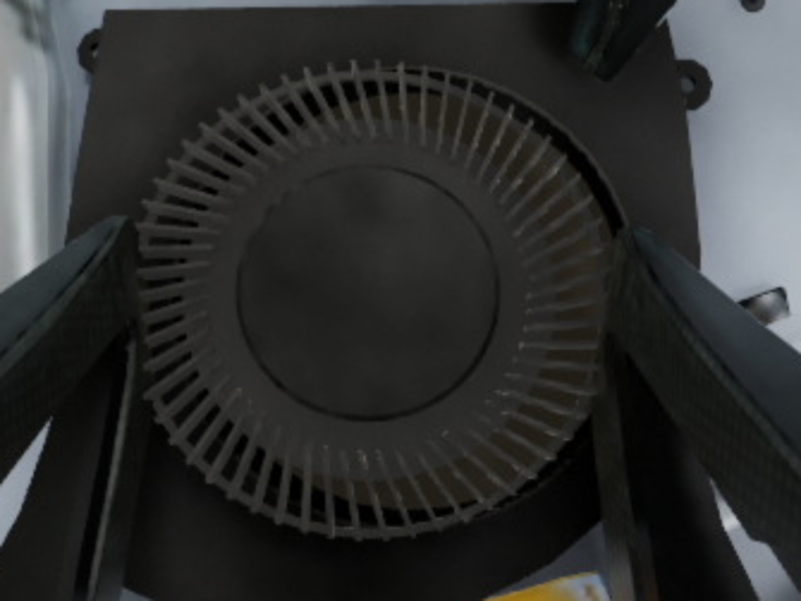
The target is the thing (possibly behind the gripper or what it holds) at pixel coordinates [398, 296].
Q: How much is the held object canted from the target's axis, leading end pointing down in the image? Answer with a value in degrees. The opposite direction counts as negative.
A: 7
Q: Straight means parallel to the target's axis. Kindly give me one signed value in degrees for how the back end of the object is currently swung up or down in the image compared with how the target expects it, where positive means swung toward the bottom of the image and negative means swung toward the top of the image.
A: -7°
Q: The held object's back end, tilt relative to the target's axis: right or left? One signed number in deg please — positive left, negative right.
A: -7
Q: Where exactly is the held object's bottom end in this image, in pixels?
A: (368, 296)
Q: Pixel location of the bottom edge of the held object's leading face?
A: (367, 537)
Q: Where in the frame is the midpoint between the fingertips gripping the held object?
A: (368, 275)
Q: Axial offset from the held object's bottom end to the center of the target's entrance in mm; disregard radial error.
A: Hard to tell from nearly end-on: probably 0 to 9 mm. A side view would help.
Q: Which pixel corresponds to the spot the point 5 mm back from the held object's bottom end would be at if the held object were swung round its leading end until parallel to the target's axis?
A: (361, 294)
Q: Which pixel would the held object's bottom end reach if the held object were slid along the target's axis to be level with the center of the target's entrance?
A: (375, 297)
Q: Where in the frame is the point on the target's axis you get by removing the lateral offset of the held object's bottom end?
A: (392, 295)
